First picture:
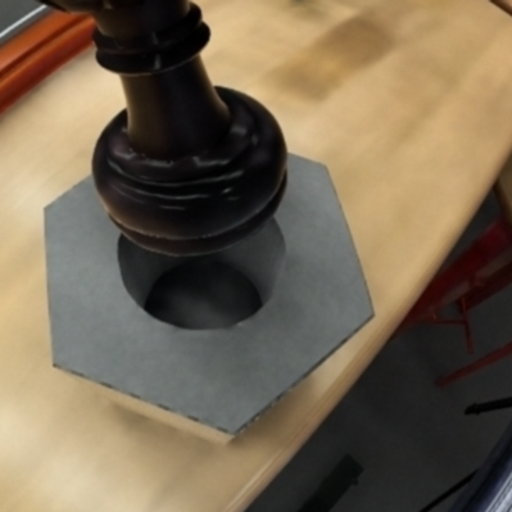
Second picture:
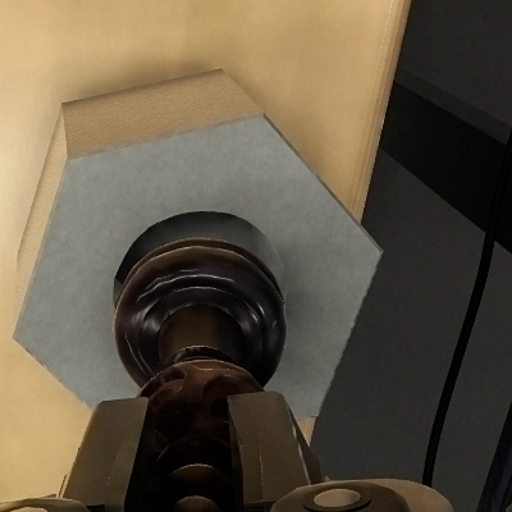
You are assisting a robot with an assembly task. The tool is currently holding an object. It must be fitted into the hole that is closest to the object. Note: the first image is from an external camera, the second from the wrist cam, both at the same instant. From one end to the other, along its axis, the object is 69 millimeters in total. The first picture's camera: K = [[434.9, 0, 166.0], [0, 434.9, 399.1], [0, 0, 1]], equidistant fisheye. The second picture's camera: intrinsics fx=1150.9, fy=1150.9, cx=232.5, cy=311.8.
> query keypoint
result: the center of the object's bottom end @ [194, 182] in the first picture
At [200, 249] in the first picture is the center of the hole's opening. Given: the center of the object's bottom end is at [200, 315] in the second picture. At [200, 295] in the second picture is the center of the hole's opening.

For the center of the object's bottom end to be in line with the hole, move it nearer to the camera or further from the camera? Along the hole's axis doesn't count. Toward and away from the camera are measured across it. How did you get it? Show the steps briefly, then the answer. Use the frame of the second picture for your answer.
The second picture: leading end at [200, 315], hole at [200, 295]
The first picture: leading end at [194, 182], hole at [200, 249]
Let g be the gap along the axis, d the offset away from the second picture's camera, and s the offset to the right in the second picture
s ≈ -1.2 mm
In the second picture it looks 3.1 mm out along the axis: 0.36 g + 0.93 d + 0.01 s = 3.1
In the first picture it looks 10.7 mm out along the axis: 0.47 g - 0.86 d - 0.22 s = 10.7
Solving: g = 16.6 mm, d = -3.1 mm
=> Further

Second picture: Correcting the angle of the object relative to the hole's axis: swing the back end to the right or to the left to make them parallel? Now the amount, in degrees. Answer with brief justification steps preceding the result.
Leading end at [200, 315]
50 mm back along its center line: [198, 462]
If it were straight, that would be at [251, 453]
The difference has a component of 53.1 px to the left
At about 7.93 px/mm, that's 53.1 / 7.93 = 6.7 mm
Its back end leans asin(6.7 / 50) = 8° that way, so its leading end points to the right
=> Right, 8°
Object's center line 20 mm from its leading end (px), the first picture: [166, 83]
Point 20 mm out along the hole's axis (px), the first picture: [197, 186]
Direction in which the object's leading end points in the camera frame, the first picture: [0.22, 0.19, 0.96]
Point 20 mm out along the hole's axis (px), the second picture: [216, 335]
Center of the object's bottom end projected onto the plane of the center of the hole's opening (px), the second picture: [188, 282]
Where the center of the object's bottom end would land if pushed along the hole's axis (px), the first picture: [197, 234]

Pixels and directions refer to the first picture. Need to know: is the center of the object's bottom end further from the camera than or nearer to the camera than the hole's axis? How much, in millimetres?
Further, 3.2 mm

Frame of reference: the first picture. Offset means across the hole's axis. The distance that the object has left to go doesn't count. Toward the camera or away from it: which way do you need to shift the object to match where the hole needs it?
Toward
